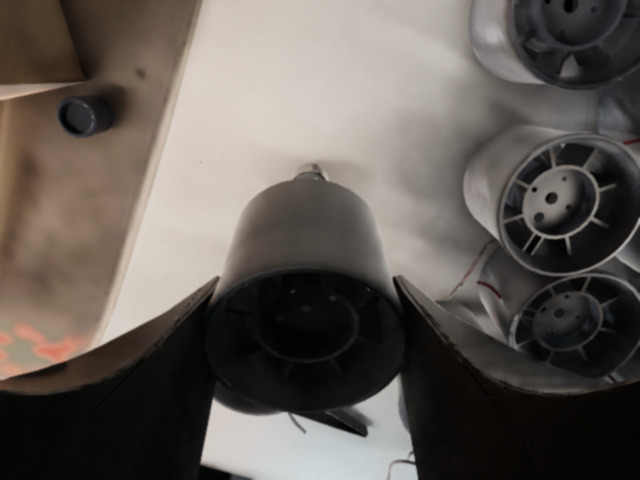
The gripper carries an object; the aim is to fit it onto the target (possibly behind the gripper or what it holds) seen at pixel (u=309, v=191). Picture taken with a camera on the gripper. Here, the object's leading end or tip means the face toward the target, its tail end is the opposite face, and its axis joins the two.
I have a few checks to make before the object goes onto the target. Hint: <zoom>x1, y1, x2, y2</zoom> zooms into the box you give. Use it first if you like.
<zoom>200, 110, 470, 380</zoom>
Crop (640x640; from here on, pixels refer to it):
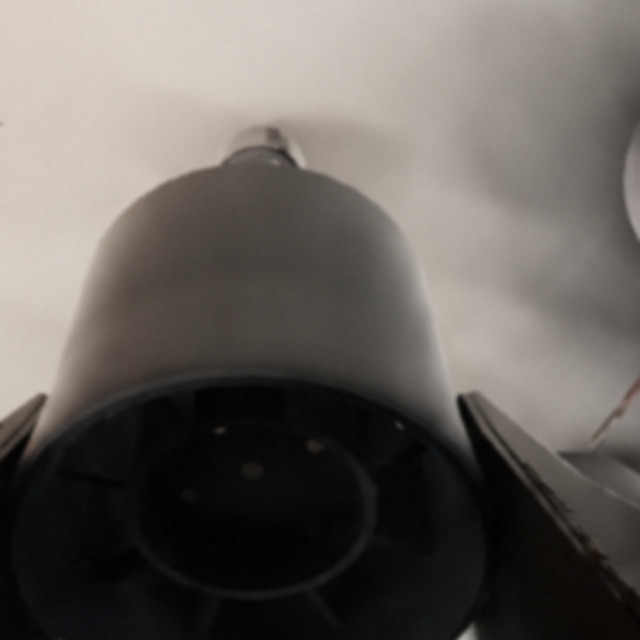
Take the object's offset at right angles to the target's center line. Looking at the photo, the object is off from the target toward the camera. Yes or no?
No
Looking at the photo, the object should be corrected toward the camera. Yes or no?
Yes
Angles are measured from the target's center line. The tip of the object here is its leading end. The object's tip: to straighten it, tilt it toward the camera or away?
Away, by 14°.
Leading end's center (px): (255, 316)
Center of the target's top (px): (259, 193)
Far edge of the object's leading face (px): (248, 445)
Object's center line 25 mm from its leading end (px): (252, 424)
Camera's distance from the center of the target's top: 20.3 cm
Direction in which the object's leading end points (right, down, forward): [-0.01, -0.57, 0.82]
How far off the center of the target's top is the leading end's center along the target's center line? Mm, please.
Unclear from nearly end-on: probably 35 to 56 mm. A look from the side would help.
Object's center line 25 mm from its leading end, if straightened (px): (252, 384)
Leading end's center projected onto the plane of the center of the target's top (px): (259, 234)
